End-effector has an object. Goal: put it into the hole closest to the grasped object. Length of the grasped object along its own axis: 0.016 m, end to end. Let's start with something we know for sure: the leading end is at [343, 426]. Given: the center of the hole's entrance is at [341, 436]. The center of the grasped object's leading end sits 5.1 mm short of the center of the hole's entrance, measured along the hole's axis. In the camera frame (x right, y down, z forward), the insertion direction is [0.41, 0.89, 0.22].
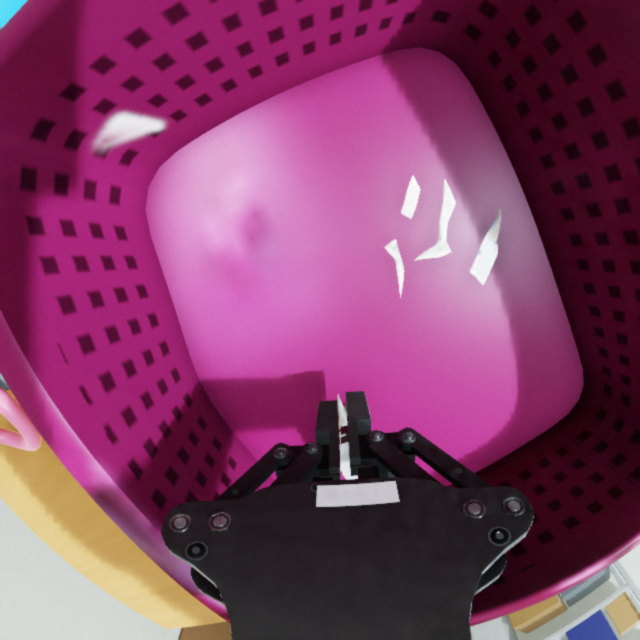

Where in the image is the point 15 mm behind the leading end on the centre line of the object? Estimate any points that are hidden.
[338, 395]
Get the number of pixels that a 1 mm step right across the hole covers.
2.4
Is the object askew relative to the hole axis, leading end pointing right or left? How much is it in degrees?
left, 13 degrees
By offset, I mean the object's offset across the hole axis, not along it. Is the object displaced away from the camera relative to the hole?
No
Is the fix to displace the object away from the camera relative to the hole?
Yes
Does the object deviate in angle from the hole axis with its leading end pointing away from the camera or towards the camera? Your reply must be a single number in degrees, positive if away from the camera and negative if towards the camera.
8
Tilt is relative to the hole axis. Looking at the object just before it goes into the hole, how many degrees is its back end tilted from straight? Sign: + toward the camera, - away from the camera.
+8°
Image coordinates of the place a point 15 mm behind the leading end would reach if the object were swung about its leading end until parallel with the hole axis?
[328, 396]
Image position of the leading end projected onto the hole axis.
[336, 426]
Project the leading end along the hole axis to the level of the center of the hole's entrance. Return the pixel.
[348, 435]
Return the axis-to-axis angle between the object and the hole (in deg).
15 degrees
